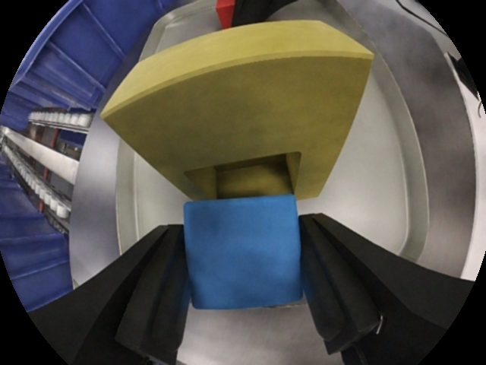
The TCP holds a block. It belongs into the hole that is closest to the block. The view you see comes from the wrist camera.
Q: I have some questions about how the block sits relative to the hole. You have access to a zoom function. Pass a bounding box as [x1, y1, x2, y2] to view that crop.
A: [110, 110, 350, 350]
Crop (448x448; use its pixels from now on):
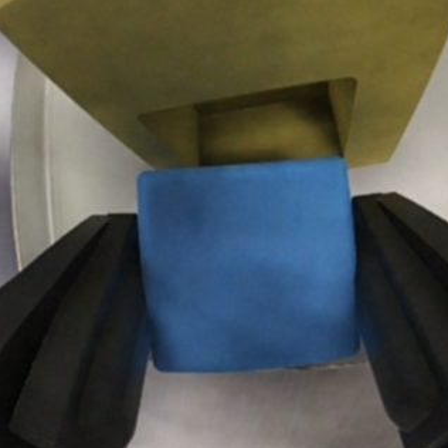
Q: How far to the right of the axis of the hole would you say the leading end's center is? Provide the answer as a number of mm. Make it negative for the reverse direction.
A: -4.6
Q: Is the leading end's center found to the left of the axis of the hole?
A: yes
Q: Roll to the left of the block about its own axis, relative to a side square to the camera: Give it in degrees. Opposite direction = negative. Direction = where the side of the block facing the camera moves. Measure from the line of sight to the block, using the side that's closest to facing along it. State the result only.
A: -0.4
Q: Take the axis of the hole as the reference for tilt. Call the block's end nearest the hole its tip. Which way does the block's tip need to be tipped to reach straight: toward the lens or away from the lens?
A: Away from the lens, by 13.1°.
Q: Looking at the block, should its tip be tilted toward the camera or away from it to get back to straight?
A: away
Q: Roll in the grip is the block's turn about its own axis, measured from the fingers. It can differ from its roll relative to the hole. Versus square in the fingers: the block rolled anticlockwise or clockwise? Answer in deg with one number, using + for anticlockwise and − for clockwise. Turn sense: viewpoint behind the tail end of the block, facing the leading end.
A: -1.3
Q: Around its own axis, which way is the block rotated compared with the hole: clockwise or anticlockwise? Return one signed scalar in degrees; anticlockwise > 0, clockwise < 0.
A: -11.1
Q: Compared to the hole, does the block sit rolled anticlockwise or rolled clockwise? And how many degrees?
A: clockwise, 11.1°
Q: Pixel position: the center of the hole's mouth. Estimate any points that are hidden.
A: [259, 142]
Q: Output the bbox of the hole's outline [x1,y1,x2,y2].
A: [133, 75, 358, 181]
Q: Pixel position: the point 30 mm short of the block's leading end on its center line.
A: [252, 308]
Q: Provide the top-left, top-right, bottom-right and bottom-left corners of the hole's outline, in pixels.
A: [133, 115], [358, 75], [343, 160], [200, 181]
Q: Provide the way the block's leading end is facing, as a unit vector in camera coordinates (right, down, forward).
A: [-0.08, -0.97, 0.24]
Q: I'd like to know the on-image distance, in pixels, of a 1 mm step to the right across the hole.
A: 4.3
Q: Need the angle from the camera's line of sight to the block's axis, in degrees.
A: 83.1°
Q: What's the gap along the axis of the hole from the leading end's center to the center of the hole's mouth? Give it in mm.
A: 7.6 mm
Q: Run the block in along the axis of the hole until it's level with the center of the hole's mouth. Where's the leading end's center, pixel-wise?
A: [239, 144]
